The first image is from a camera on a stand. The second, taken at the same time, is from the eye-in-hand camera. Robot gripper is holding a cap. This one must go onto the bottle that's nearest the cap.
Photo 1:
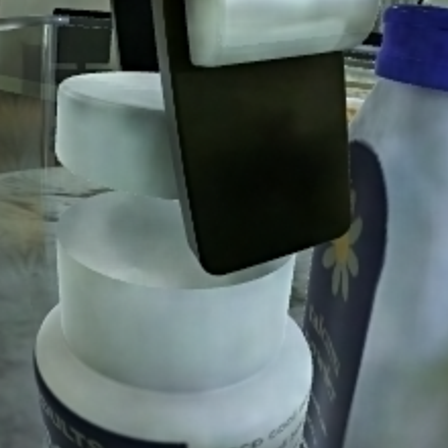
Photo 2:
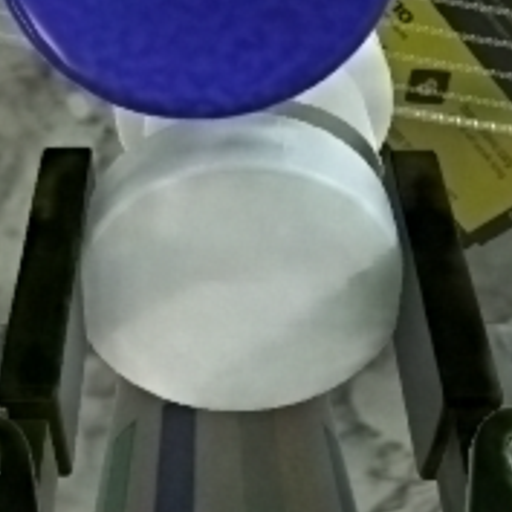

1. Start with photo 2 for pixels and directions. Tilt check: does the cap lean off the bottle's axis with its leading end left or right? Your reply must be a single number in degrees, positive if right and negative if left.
1
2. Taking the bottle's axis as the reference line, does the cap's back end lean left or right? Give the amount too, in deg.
1 deg left
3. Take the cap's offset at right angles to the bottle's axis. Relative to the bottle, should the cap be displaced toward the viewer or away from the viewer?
Away from the viewer
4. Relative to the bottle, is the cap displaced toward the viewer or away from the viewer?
Toward the viewer
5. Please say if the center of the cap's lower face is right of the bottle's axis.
no
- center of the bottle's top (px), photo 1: (176, 227)
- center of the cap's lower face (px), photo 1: (191, 155)
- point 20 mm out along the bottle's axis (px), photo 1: (184, 110)
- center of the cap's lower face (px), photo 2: (238, 238)
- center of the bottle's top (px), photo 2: (262, 202)
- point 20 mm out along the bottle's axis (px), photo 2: (272, 300)
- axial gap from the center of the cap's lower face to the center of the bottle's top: 11 mm
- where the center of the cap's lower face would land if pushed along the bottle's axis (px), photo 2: (234, 187)
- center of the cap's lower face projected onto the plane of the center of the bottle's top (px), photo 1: (187, 216)
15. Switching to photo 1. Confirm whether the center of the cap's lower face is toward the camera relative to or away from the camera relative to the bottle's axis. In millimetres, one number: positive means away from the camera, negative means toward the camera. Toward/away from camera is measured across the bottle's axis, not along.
5
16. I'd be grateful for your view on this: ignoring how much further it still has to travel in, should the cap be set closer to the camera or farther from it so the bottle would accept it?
closer
